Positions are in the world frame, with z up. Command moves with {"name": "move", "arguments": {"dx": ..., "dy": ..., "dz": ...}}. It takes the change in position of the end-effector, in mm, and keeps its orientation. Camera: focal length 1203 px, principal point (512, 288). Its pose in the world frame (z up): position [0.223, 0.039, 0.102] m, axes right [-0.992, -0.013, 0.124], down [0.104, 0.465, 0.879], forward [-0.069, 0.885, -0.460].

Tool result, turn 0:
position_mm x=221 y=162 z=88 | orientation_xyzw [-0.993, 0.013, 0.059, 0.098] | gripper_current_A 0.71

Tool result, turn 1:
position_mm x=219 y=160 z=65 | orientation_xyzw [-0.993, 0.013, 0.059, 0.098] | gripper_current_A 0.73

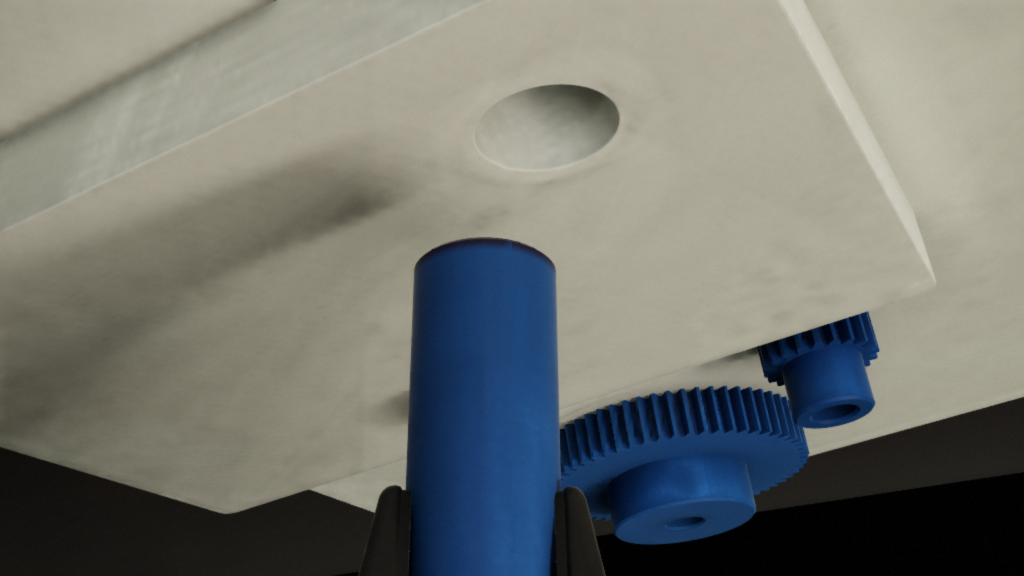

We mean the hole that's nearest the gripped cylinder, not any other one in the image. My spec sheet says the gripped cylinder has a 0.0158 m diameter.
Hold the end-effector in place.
{"name": "move", "arguments": {"dx": 0, "dy": 0, "dz": 0}}
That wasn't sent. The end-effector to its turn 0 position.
{"name": "move", "arguments": {"dx": 2, "dy": 2, "dz": 23}}
